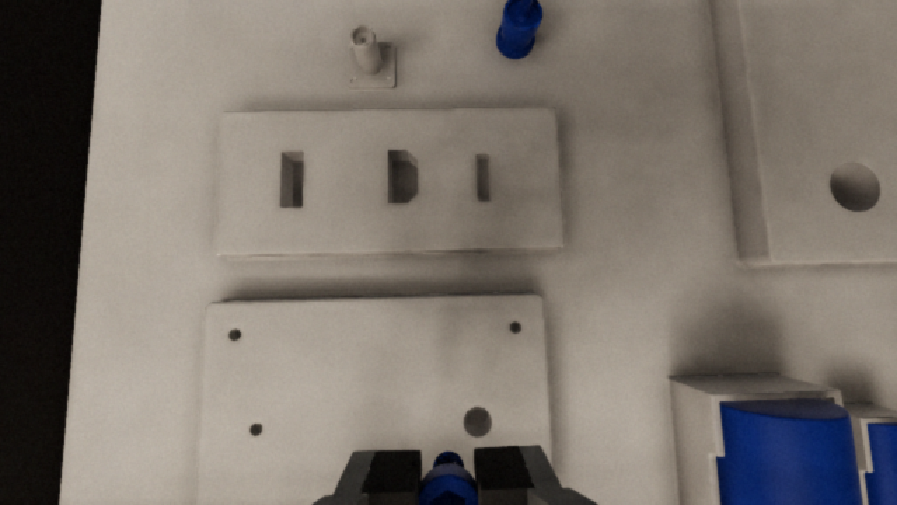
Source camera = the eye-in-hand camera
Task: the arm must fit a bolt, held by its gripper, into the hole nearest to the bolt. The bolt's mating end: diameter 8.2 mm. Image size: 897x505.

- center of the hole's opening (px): [477, 422]
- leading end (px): [448, 467]
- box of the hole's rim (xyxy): [463, 407, 491, 436]
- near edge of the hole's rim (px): [475, 407]
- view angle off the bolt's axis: 15.2°
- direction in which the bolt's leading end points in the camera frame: [0.00, 0.27, 0.96]
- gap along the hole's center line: 18 mm
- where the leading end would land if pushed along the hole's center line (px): [447, 440]
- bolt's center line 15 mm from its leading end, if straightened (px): [449, 500]

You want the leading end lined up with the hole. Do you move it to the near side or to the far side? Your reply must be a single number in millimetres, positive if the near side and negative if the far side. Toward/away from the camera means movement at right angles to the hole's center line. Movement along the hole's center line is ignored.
4

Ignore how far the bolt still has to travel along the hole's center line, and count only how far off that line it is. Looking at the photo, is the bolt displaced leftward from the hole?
Yes

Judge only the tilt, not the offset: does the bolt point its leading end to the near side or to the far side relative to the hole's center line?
far side

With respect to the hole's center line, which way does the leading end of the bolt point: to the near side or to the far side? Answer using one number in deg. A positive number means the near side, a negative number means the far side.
-9.5
